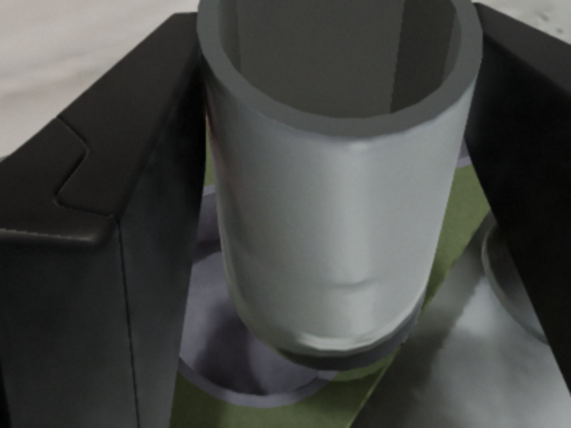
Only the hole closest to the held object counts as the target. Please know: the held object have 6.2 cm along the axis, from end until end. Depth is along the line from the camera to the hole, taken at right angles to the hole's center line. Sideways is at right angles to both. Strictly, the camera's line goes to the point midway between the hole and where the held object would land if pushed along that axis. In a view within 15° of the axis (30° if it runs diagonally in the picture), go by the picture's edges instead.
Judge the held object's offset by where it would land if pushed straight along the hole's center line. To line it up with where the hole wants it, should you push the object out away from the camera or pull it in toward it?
Pull in
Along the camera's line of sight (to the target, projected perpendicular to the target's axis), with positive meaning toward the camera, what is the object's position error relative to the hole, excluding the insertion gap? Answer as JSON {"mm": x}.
{"mm": -5.4}
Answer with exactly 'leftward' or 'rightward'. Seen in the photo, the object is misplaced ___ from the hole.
rightward
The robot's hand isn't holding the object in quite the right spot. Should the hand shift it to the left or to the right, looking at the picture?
It should shift it to the left.
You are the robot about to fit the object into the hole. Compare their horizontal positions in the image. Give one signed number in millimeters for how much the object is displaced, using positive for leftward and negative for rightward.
-9.8 mm
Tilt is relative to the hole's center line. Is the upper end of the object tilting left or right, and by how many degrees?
Left, 12 degrees
